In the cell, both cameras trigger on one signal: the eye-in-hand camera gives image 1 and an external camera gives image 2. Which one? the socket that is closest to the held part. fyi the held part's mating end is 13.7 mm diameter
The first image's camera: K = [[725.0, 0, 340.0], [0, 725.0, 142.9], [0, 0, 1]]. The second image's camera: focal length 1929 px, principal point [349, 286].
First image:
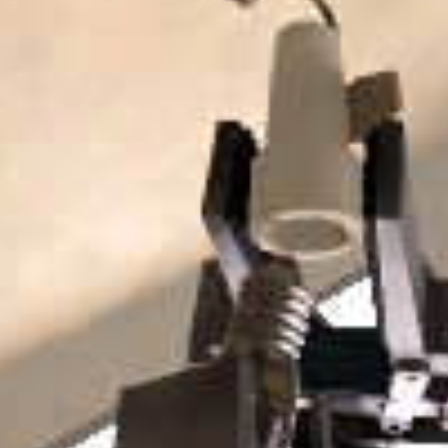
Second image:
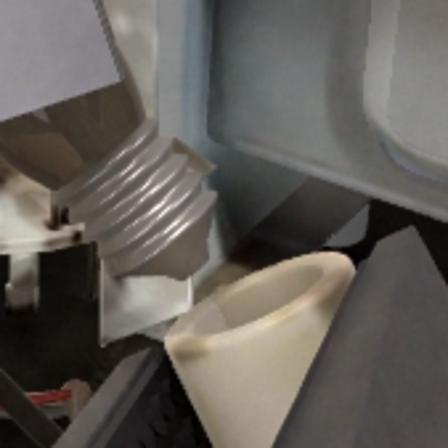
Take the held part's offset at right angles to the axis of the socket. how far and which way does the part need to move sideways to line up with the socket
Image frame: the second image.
4.4 mm right
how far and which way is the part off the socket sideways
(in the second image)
4.4 mm left
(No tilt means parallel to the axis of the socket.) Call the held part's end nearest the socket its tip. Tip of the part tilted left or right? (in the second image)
Right
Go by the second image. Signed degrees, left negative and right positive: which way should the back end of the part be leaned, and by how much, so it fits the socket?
+14°
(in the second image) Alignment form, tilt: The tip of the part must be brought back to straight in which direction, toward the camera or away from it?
The tip must be brought back 3° away from the camera.
